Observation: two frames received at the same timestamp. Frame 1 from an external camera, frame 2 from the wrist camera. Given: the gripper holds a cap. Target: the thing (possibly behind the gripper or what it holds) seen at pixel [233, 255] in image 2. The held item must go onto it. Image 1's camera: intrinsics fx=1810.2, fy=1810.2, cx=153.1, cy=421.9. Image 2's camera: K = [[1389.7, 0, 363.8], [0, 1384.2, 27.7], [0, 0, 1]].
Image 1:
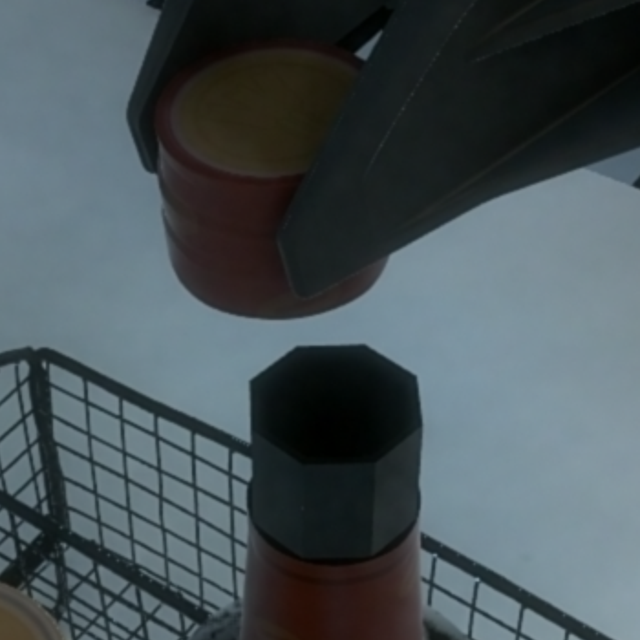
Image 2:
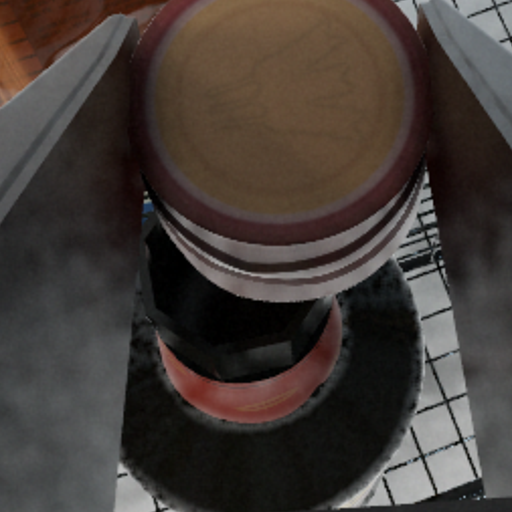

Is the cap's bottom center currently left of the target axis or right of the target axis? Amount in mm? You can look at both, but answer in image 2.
8 mm right

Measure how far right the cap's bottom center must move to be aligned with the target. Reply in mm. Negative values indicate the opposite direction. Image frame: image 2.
-8

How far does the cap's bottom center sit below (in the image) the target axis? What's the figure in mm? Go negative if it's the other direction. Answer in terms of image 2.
-4

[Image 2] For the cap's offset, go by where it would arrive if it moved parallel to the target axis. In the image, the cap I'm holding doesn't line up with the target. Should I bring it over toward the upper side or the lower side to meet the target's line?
lower

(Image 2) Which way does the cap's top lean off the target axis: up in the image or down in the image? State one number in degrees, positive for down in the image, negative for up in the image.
-2

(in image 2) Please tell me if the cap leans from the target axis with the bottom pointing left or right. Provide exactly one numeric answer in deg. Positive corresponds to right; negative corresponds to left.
+1
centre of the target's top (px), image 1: (334, 402)
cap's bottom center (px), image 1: (280, 249)
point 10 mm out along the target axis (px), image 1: (335, 353)
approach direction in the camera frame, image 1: [0.06, 0.70, 0.71]
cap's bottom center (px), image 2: (288, 171)
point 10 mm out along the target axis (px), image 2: (228, 237)
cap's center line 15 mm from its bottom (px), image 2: (282, 126)
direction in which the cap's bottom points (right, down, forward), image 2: [-0.01, 0.42, 0.91]
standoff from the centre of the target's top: 26 mm
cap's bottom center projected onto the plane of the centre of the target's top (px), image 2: (292, 226)
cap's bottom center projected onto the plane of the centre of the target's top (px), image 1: (282, 383)

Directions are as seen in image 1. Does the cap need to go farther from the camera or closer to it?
Closer to the camera, by 4 mm.

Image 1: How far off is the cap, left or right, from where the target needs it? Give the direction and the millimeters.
8 mm left

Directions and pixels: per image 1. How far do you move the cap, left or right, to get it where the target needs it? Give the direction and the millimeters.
8 mm right
